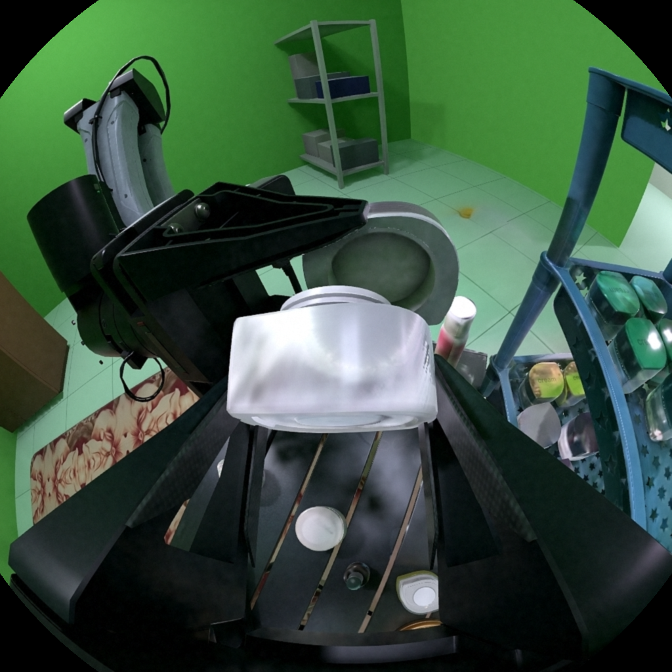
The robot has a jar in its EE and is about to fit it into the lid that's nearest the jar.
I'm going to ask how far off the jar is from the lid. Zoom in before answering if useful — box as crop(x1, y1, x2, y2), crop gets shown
crop(190, 170, 500, 480)
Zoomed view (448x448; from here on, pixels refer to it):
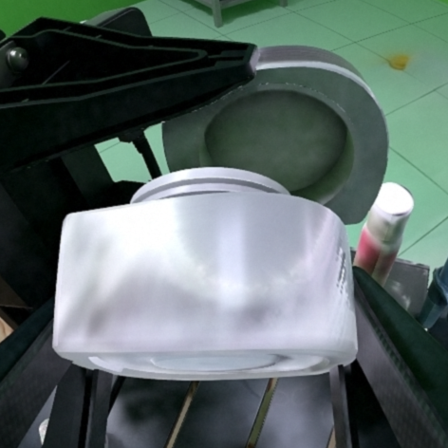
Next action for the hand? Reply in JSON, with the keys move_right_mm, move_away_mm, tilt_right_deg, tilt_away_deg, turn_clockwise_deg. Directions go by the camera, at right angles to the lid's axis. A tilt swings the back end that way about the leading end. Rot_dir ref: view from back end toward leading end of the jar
{"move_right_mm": 14.2, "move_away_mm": -2.8, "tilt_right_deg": -5, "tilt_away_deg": -20, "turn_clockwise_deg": 0}
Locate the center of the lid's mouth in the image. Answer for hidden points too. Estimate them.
(277, 160)
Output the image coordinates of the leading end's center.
(212, 214)
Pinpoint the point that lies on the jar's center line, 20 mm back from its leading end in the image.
(212, 304)
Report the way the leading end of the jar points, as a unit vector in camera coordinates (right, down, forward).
[0.00, -0.91, 0.41]
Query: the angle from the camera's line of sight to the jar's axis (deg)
61.9
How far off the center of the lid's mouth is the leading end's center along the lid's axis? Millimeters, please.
17 mm
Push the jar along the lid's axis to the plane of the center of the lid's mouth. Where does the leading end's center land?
(218, 166)
